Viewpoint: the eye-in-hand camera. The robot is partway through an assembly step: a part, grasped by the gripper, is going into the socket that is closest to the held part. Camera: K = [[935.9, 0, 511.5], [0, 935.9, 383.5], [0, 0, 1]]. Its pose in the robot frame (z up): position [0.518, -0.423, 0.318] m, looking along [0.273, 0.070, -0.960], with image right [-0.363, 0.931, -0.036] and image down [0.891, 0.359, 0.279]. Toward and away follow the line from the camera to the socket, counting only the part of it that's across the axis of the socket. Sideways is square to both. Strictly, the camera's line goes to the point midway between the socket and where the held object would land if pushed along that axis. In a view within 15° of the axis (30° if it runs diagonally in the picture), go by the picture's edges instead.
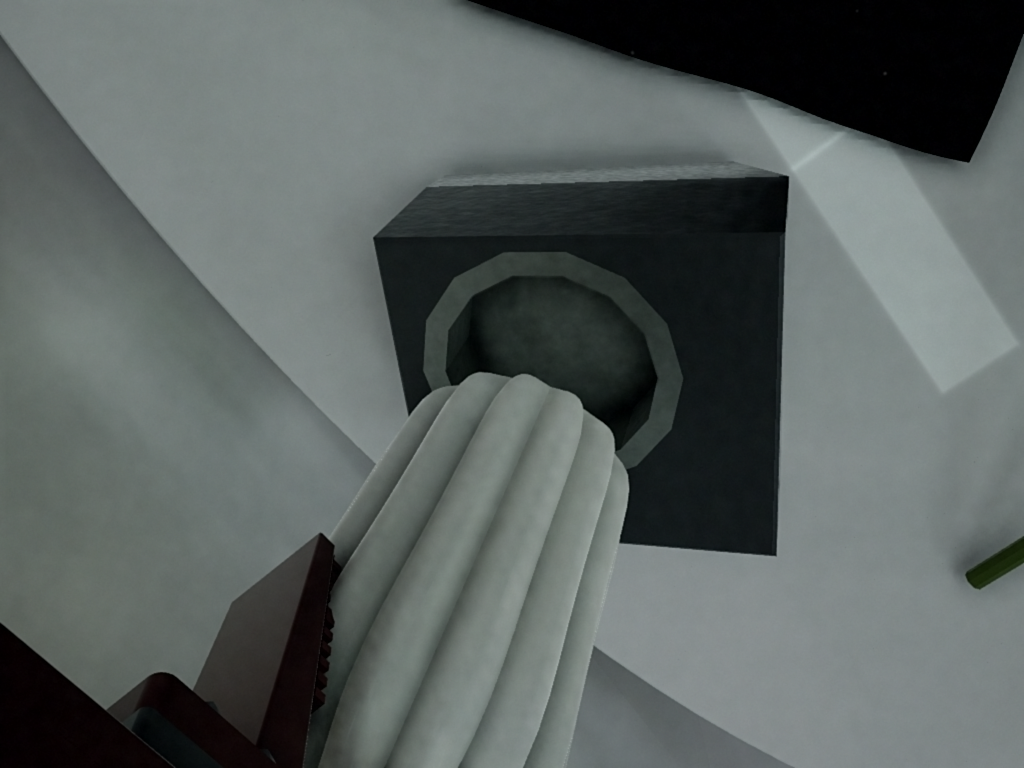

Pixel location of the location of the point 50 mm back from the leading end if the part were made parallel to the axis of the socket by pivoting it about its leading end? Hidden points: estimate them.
(461, 582)
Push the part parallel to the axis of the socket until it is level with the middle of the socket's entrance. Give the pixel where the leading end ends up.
(550, 390)
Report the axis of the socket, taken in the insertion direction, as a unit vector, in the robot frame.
[-0.31, 0.13, -0.94]
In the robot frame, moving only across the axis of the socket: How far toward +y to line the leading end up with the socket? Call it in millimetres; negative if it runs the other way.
-2.5
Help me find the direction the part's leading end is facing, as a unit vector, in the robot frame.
[-0.38, 0.11, -0.92]
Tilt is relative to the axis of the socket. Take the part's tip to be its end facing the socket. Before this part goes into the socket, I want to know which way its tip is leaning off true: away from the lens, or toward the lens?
Toward the lens
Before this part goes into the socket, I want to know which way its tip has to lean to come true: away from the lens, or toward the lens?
Away from the lens
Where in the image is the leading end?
(523, 447)
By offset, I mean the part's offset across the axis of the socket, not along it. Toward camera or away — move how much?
4.5 mm toward the camera.
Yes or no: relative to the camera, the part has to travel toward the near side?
Yes
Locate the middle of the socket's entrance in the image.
(547, 374)
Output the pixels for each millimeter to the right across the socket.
3.7
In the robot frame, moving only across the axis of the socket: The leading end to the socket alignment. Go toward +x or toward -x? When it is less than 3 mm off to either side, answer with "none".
-x
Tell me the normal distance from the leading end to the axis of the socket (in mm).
5.2 mm
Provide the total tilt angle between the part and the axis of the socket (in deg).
4°
